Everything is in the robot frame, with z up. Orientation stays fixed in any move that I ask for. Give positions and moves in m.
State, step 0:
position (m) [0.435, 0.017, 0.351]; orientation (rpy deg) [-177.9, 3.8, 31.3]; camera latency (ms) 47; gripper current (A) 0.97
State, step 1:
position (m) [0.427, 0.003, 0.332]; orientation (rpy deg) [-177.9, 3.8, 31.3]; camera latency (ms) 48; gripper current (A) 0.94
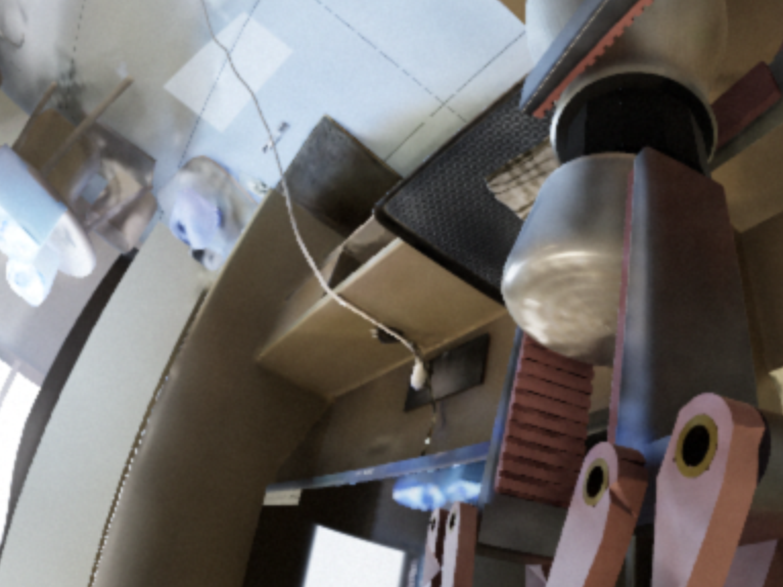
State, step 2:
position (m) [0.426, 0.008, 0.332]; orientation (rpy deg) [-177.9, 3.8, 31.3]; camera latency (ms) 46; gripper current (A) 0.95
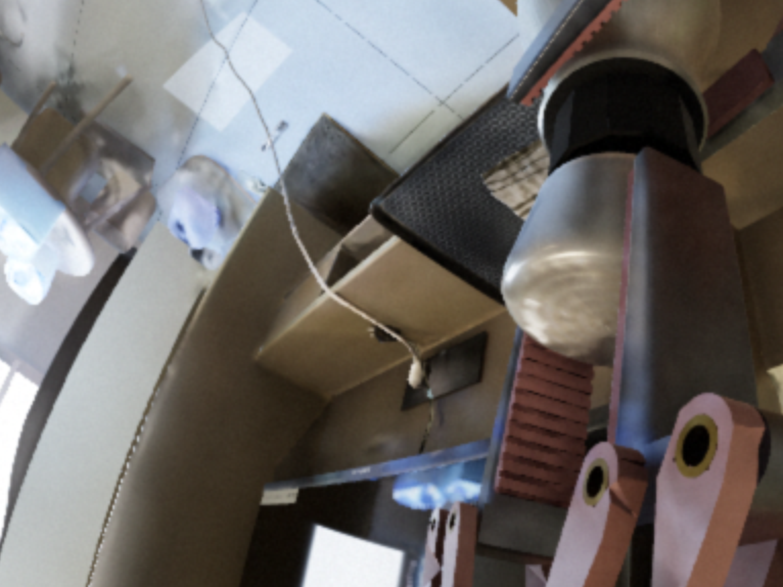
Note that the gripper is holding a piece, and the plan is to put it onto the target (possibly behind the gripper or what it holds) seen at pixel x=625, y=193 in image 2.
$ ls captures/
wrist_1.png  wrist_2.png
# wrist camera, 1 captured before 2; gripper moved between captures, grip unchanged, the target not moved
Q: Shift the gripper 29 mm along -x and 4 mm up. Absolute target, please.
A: [0.397, 0.008, 0.336]
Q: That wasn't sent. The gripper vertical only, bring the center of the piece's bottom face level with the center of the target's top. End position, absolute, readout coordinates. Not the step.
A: [0.426, 0.008, 0.326]
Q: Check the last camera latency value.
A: 46 ms
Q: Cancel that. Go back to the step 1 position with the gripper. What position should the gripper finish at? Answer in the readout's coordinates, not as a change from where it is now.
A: [0.427, 0.003, 0.332]
